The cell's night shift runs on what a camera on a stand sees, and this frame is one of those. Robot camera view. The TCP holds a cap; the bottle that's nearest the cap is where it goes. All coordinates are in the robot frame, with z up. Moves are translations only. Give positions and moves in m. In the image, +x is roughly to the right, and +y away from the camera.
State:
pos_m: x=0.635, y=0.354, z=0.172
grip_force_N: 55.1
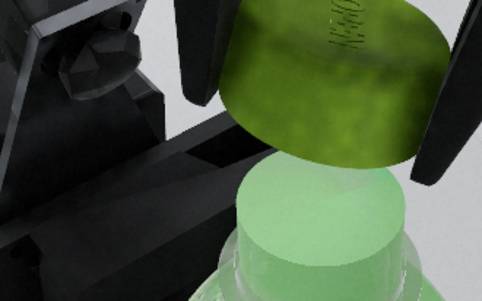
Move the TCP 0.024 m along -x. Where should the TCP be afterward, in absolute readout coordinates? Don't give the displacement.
x=0.611, y=0.354, z=0.172
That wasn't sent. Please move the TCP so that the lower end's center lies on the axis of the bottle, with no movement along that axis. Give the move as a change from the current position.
x=0.000, y=0.000, z=0.000
